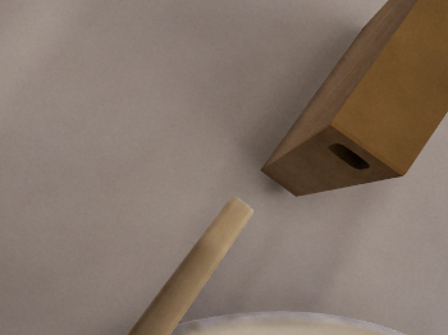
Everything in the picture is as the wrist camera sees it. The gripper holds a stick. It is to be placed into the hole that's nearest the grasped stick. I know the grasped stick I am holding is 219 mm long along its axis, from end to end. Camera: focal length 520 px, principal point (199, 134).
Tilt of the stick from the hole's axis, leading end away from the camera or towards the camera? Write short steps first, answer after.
Leading end at (241, 205)
10 mm back along its center line: (197, 265)
If it were straight, that would be at (197, 265)
The difference has a component of 0.9 px towards the camera
At about 0.65 px/mm, that's 0.9 / 0.65 = 1.4 mm
Its rear end leans asin(1.4 / 10) = 8° that way, so its leading end points away from the camera
=> Away
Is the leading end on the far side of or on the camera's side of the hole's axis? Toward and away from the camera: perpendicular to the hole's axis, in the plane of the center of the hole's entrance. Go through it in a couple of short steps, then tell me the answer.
Leading end at (241, 205), hole at (348, 156)
Gap along the axis ≈ 17.0 mm
Pushed straight in, it lands at (312, 106)
Its miss has a component of 21.5 px towards the camera
Scale that way ≈ 1.91 px/mm
Offset = 21.5 / 1.91 = 11.3 mm
=> Camera's side
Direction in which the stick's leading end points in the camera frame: [0.59, -0.76, 0.28]
